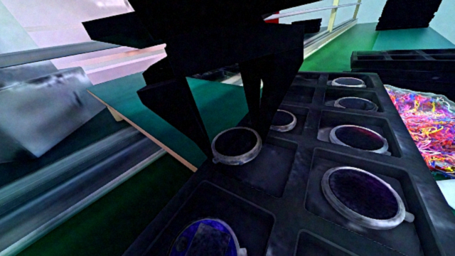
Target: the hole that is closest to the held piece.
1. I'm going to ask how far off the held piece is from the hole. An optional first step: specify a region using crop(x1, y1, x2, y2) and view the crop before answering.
crop(90, 26, 320, 256)
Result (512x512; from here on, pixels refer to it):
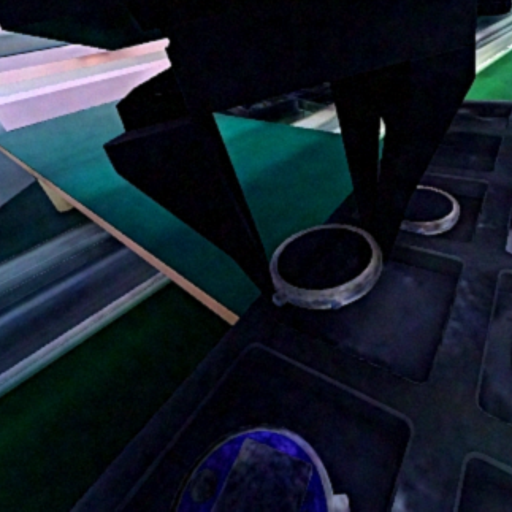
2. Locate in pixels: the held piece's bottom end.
(326, 269)
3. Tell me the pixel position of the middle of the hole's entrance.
(373, 287)
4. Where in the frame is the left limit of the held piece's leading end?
(274, 274)
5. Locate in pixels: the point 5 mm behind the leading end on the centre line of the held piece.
(324, 260)
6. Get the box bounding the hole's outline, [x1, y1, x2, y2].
[269, 228, 466, 387]
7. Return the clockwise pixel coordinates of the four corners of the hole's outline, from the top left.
(341, 228), (466, 259), (427, 387), (269, 318)
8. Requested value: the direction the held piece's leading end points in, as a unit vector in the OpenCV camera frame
[0.20, 0.81, 0.55]
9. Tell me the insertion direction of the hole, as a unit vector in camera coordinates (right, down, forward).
[0.12, 0.81, 0.58]
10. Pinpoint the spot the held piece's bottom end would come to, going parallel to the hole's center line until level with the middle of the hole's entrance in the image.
(328, 288)
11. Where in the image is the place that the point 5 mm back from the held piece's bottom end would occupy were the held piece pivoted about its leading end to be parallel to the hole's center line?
(325, 260)
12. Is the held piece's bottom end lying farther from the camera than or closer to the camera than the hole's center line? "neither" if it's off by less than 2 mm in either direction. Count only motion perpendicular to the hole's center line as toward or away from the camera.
neither
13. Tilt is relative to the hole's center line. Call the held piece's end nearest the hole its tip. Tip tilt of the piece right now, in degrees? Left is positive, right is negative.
-4.5°
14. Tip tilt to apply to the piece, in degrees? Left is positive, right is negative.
+4.5°
